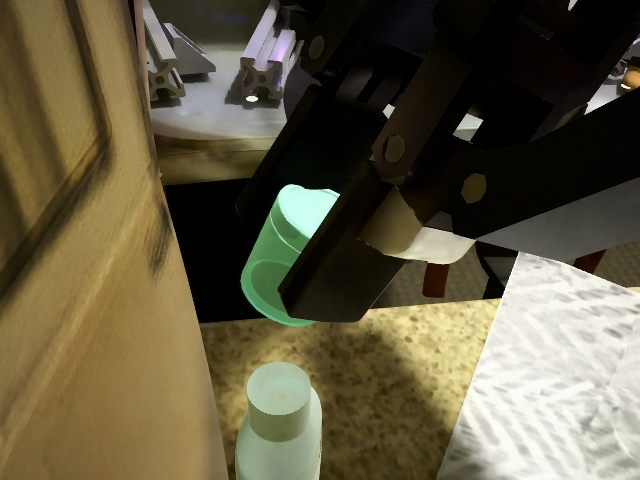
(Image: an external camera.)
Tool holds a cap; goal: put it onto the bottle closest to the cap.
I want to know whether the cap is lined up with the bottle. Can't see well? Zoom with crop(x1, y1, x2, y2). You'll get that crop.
crop(150, 150, 480, 480)
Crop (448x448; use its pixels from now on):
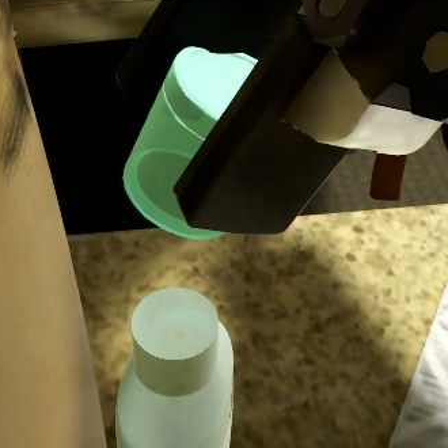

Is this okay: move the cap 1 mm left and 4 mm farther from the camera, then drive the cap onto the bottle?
No. That move goes the wrong way. Tilt the cap's top 21° left and 3° closer to the camera, pivoting on its leading end. Shift the cap 1 mm left and 4 mm closer to the camera. Then guide it straight on.
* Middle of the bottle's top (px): (175, 322)
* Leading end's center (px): (181, 192)
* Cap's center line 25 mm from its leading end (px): (236, 88)
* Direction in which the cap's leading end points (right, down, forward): [-0.39, 0.73, 0.56]
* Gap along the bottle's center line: 33 mm
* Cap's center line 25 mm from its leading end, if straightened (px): (182, 84)
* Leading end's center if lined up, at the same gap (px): (175, 210)
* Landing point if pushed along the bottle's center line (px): (180, 304)
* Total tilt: 21°
